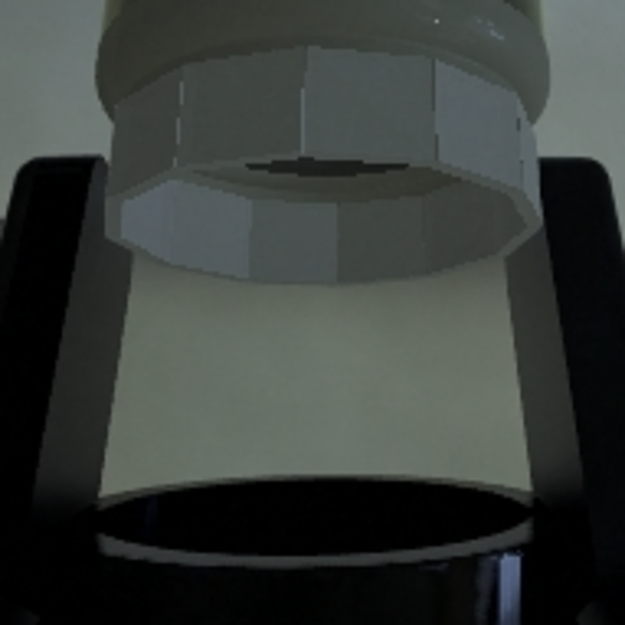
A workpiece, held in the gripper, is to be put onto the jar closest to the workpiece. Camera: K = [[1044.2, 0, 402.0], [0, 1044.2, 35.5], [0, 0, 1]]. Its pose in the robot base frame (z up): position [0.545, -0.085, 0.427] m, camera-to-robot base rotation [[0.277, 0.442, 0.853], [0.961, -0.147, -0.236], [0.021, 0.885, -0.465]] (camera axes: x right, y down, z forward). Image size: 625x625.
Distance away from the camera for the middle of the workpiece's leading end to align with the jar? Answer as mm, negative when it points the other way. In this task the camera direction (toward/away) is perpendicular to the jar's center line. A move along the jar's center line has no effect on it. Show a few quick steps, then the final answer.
Leading end at [314, 509], jar at [323, 231]
Gap along the axis ≈ 22.0 mm
Pushed straight on, it lands at [318, 258]
Its miss has a component of 26.9 px away from the camera
Scale that way ≈ 3.12 px/mm
Offset = 26.9 / 3.12 = 8.6 mm
Final answer: -8.6
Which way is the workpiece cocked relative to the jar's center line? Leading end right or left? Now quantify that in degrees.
0 degrees
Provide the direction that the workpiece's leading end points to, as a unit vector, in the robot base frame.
[-0.20, 0.07, -0.98]
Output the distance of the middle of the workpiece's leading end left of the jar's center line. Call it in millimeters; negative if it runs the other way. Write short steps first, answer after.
Leading end at [314, 509], jar at [323, 231]
Gap along the axis ≈ 22.0 mm
Pushed straight on, it lands at [318, 258]
Its miss has a component of 4.5 px left
Scale that way ≈ 10.86 px/mm
Offset = 4.5 / 10.86 = 0.4 mm
Final answer: 0.4
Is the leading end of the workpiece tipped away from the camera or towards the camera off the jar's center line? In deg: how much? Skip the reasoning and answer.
12 degrees towards
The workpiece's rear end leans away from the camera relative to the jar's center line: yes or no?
Yes
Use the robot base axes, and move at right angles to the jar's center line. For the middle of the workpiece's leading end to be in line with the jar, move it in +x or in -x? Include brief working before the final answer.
Move right ≈ 0.4 mm, along [0.35, 0.94, 0.00]
Move away from the camera ≈ -8.6 mm, along [0.94, -0.35, 0.00]
x: 0.4 × 0.35 + -8.6 × 0.94 = -7.9 mm
Final answer: -x
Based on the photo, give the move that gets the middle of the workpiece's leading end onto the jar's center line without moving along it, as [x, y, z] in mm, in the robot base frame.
[-7.9, 3.4, 0.0]
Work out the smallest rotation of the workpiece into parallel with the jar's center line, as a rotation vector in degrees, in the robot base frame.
[-4, -12, 0]
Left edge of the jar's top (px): [102, 231]
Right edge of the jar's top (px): [538, 231]
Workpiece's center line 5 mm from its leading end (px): [313, 573]
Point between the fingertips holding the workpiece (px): [318, 187]
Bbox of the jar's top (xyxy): [102, 153, 541, 285]
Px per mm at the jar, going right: 11.3
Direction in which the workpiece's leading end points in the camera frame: [0.00, -0.96, 0.26]
